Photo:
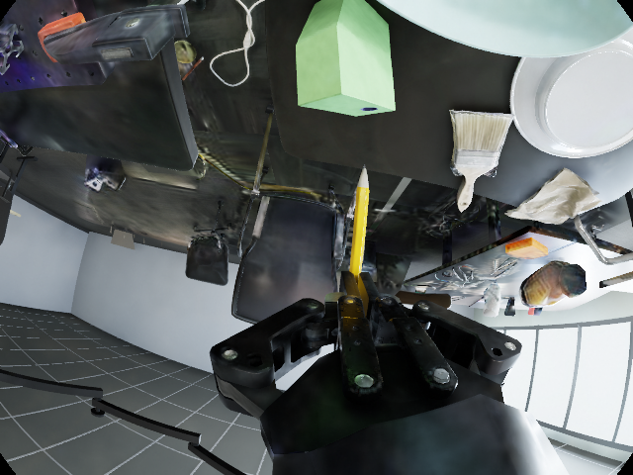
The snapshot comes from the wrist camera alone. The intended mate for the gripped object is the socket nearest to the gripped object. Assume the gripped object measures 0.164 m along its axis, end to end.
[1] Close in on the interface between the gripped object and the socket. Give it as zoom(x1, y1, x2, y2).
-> zoom(280, 80, 410, 210)
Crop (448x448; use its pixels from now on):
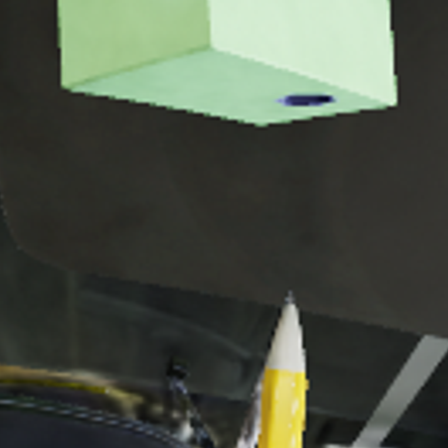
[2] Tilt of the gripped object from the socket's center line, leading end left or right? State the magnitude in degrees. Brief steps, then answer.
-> Leading end at (291, 290)
20 mm back along its center line: (282, 407)
If it were straight, that would be at (293, 407)
The difference has a component of 11.5 px left
At about 5.8 px/mm, that's 11.5 / 5.8 = 2.0 mm
Its tail end leans asin(2.0 / 20) = 6° that way, so its leading end points right
So: Right, 6 degrees
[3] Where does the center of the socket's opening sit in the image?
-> (306, 100)
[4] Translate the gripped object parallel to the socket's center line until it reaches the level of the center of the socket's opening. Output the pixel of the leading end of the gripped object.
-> (282, 105)
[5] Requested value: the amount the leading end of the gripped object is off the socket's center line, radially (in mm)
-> 5.5 mm
